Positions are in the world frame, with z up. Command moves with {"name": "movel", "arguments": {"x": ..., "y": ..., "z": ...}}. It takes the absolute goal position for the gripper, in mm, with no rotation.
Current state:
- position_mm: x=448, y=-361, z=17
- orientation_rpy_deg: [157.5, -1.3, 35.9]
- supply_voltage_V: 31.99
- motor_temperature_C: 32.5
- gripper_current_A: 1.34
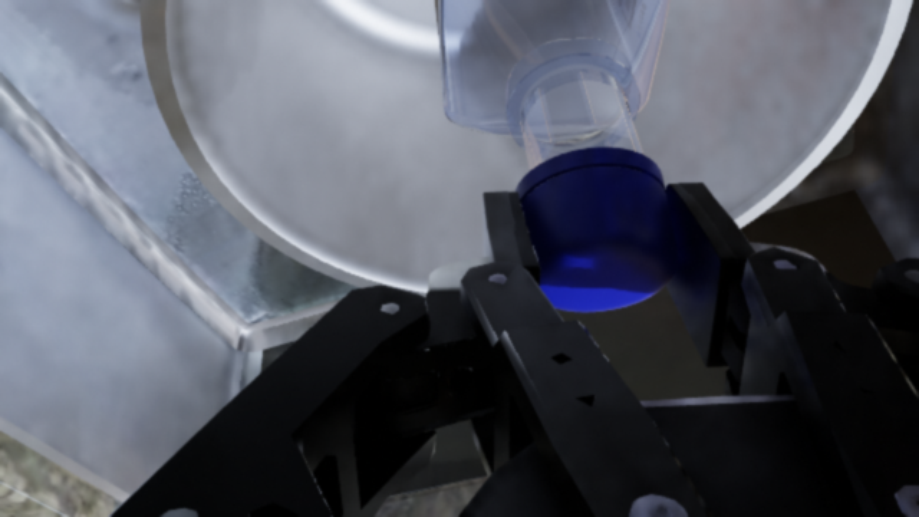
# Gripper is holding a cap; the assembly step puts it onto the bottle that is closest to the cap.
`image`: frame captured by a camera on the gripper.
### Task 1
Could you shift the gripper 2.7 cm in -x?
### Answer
{"name": "movel", "arguments": {"x": 421, "y": -361, "z": 17}}
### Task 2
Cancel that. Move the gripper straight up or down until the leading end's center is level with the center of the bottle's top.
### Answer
{"name": "movel", "arguments": {"x": 448, "y": -361, "z": 7}}
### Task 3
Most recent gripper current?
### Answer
1.34 A
